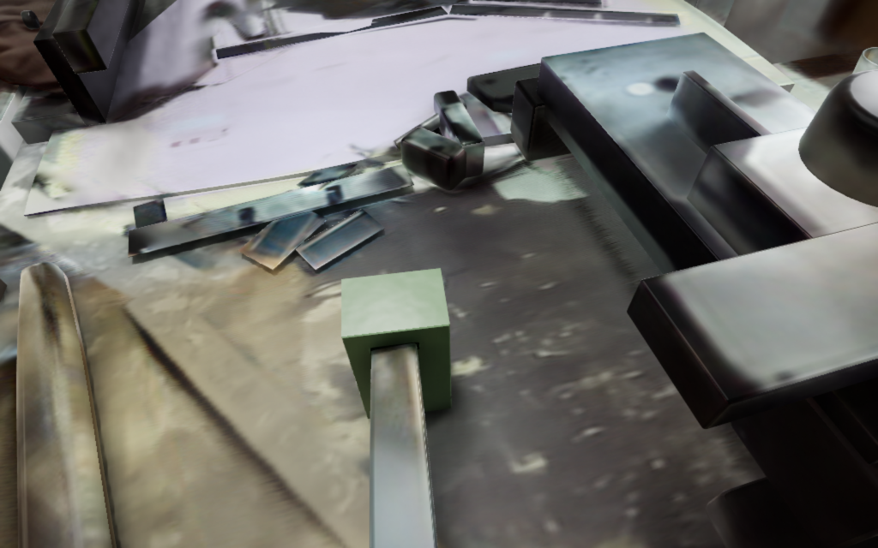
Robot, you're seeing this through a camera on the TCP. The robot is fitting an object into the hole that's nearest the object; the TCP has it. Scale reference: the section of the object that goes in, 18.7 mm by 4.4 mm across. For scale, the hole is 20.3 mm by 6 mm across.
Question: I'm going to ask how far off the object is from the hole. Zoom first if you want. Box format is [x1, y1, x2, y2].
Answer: [280, 310, 480, 510]
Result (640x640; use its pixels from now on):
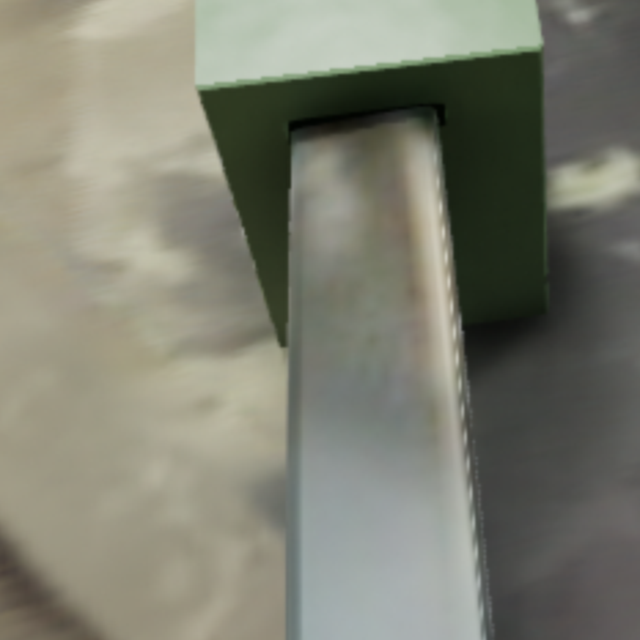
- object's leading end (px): (365, 127)
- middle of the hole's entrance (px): (366, 123)
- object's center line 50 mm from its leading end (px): (382, 520)
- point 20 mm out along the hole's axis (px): (377, 269)
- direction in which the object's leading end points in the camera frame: [-0.10, -0.69, 0.72]
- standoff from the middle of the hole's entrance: 1.5 mm
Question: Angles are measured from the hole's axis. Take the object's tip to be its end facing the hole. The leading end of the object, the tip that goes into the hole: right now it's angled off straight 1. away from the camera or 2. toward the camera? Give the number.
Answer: 1
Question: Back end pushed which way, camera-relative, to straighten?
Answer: Away from the camera.
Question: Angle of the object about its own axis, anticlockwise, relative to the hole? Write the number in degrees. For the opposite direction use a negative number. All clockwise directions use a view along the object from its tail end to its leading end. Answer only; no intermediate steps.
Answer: +7
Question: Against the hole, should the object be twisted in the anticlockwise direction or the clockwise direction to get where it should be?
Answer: clockwise
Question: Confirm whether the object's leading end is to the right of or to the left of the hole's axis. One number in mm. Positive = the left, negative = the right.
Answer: +0.2
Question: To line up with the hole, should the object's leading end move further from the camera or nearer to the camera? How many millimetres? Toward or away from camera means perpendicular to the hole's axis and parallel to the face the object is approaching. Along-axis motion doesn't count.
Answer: further, 1.7 mm
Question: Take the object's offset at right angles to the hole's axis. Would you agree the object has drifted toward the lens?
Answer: Yes
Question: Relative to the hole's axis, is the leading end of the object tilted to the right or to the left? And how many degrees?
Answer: right, 1 degree
